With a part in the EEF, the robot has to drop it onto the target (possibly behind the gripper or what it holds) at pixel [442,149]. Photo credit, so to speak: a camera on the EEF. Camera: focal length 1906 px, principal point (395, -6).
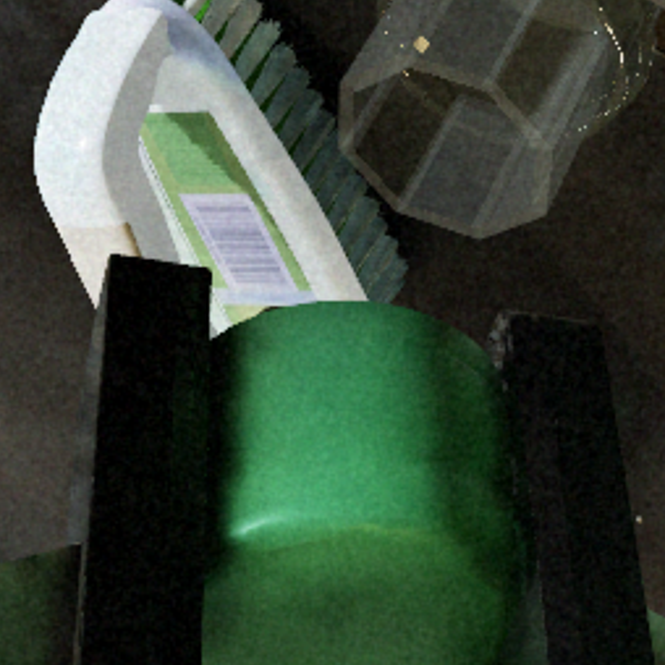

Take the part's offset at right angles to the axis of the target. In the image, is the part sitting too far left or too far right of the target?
Right
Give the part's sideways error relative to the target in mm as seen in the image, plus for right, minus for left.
+2.6 mm
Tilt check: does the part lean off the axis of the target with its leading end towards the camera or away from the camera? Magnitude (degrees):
8° away
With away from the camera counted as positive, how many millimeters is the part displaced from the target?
2.2 mm
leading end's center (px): (339, 407)
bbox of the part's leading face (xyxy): [171, 297, 506, 505]
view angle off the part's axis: 52°
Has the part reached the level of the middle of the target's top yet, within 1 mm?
no
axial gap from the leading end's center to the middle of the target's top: 25.7 mm
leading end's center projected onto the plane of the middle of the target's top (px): (461, 180)
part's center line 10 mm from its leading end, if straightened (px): (282, 512)
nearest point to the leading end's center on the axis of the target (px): (316, 375)
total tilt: 25°
